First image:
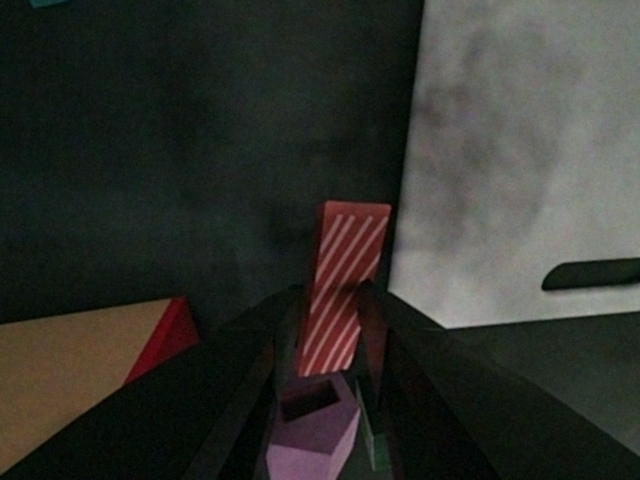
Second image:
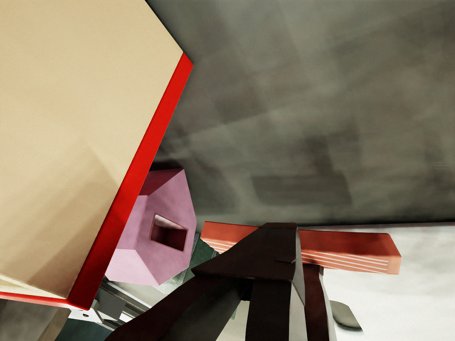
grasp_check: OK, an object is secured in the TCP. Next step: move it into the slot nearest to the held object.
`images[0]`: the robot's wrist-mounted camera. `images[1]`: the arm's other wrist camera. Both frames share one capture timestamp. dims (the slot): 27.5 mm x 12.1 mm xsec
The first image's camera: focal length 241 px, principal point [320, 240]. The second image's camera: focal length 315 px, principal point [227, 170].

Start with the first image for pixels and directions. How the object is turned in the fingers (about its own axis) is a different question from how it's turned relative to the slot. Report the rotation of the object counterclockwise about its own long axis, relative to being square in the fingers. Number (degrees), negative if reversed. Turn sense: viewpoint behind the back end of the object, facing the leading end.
+20
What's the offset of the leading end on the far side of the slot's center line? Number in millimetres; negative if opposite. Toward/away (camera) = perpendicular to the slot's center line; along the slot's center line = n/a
+1.7
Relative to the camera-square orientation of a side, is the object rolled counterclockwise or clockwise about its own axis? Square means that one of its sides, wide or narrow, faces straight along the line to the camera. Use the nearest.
Counterclockwise
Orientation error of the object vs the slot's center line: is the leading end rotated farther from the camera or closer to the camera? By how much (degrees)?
Farther, 1°
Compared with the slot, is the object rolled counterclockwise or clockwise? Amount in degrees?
Clockwise, 6°
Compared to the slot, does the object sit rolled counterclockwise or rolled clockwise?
Clockwise
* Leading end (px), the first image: [321, 365]
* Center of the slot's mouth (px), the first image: [309, 399]
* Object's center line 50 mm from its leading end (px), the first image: [340, 274]
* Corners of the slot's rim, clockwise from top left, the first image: [279, 397], [329, 380], [339, 400], [286, 422]
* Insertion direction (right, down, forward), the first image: [-0.07, 0.92, 0.38]
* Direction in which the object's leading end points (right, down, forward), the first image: [-0.14, 0.91, 0.40]
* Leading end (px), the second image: [212, 238]
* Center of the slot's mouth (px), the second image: [170, 233]
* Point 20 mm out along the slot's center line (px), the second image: [203, 234]
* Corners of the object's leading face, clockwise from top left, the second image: [203, 220], [224, 238], [220, 254], [198, 238]
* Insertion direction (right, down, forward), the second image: [-0.88, 0.07, 0.46]
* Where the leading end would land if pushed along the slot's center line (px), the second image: [175, 237]
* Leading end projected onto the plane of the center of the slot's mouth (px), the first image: [318, 396]
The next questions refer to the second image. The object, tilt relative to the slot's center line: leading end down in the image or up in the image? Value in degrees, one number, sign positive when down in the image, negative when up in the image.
-3
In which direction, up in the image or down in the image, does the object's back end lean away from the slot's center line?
Down
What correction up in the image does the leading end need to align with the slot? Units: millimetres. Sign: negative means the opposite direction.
+1.5
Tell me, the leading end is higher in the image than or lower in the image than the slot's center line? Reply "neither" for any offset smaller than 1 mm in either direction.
Lower
